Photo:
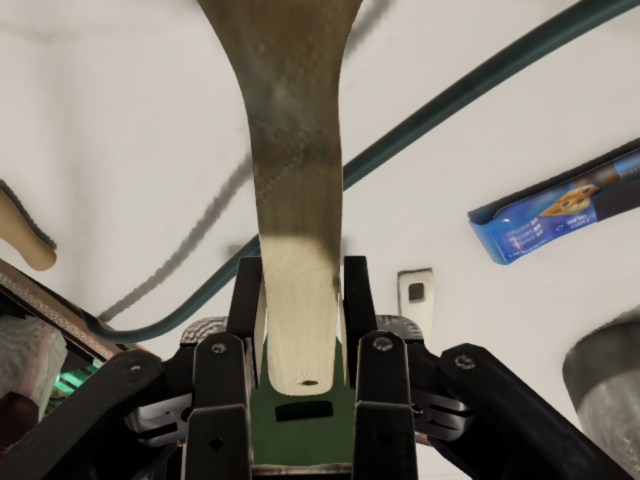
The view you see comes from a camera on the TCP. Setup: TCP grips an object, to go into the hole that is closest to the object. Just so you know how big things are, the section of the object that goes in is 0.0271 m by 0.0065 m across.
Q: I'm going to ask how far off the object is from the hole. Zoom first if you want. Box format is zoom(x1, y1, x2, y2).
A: zoom(210, 220, 460, 470)
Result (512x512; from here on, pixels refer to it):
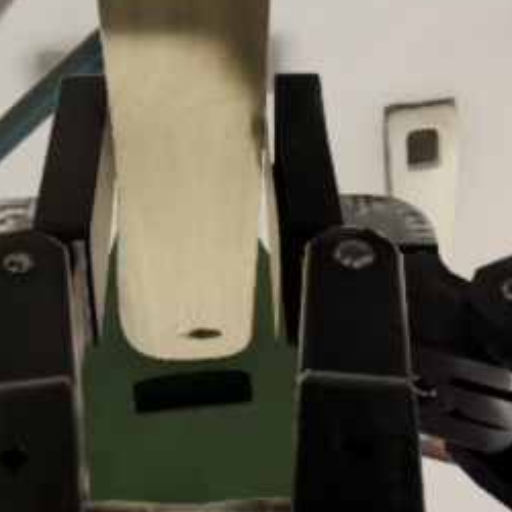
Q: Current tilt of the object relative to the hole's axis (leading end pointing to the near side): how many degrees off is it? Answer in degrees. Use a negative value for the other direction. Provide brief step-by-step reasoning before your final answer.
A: Leading end at [190, 347]
50 mm back along its center line: [185, 264]
If it were straight, that would be at [187, 235]
The difference has a component of 27.9 px to the near side
At about 4.5 px/mm, that's 27.9 / 4.5 = 6.2 mm
Its tail end leans asin(6.2 / 50) = 7° that way, so its leading end points to the far side
So: -7
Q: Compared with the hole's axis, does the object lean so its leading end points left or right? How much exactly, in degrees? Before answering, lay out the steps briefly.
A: Leading end at [190, 347]
50 mm back along its center line: [185, 264]
If it were straight, that would be at [187, 235]
The difference has a component of 2.7 px left
At about 5.12 px/mm, that's 2.7 / 5.12 = 0.5 mm
Its tail end leans asin(0.5 / 50) = 1° that way, so its leading end points right
So: 1 degree right
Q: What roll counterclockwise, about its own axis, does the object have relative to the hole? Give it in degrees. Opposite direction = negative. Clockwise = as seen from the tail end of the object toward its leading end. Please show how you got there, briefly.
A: Across its leading end, its midline runs from [158, 348] to [221, 347]
Matched to the hole, that would run from [158, 351] to [221, 344]
So it's rolled about 5° clockwise
So: -5
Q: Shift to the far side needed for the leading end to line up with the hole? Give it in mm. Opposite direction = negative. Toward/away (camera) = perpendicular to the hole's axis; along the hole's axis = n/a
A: +0.4
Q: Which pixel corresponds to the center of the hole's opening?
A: [192, 389]
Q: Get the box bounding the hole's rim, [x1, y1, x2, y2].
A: [132, 369, 253, 412]
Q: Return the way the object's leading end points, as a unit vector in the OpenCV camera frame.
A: [-0.01, 0.56, 0.83]
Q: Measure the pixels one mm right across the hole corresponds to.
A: 4.0
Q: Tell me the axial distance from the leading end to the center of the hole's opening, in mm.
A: 24.3
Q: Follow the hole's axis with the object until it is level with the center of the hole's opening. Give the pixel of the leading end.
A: [191, 391]
